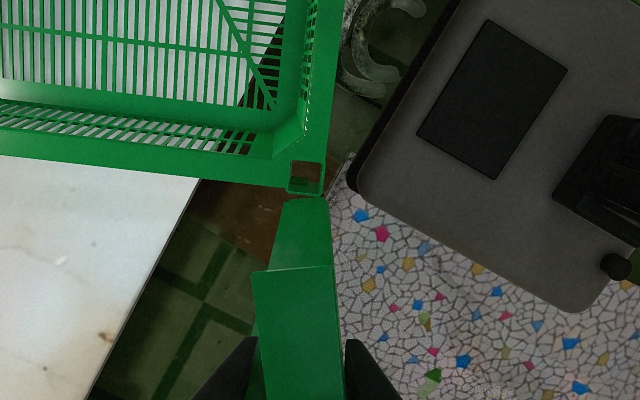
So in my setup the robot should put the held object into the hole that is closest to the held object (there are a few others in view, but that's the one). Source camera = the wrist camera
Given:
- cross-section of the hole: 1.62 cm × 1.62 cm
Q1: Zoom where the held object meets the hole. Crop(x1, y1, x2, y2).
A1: crop(240, 130, 390, 280)
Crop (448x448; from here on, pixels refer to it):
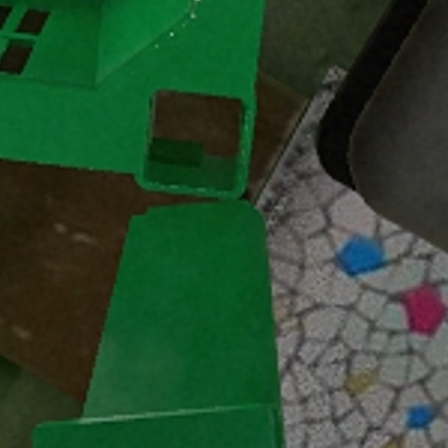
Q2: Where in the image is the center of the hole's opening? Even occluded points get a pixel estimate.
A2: [195, 140]
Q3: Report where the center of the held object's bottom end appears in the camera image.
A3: [205, 252]
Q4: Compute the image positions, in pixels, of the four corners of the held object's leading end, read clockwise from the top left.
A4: [148, 207], [251, 197], [260, 296], [159, 305]
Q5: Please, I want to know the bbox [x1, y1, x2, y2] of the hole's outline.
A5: [142, 87, 248, 192]
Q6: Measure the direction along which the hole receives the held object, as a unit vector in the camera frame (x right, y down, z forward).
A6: [0.00, -0.25, 0.97]
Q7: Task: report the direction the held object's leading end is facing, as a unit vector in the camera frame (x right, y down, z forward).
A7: [-0.01, -0.24, 0.97]
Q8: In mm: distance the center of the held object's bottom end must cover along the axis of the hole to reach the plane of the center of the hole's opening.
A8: Unclear from nearly end-on: about 14 to 41 mm. A side view would help.
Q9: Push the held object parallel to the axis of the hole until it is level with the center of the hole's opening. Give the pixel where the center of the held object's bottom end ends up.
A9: [208, 204]
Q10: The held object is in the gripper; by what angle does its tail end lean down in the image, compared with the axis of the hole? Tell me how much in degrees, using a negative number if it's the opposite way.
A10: -1
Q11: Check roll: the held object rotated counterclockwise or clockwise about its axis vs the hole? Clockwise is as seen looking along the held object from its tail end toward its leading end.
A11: Counterclockwise
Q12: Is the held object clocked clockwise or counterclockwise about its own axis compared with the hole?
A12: Counterclockwise
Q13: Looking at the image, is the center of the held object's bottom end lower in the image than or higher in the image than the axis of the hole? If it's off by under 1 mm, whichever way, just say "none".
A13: Lower
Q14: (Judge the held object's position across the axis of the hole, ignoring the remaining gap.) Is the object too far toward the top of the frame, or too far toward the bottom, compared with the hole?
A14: Too far toward the bottom
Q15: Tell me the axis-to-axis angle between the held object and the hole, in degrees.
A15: 1°
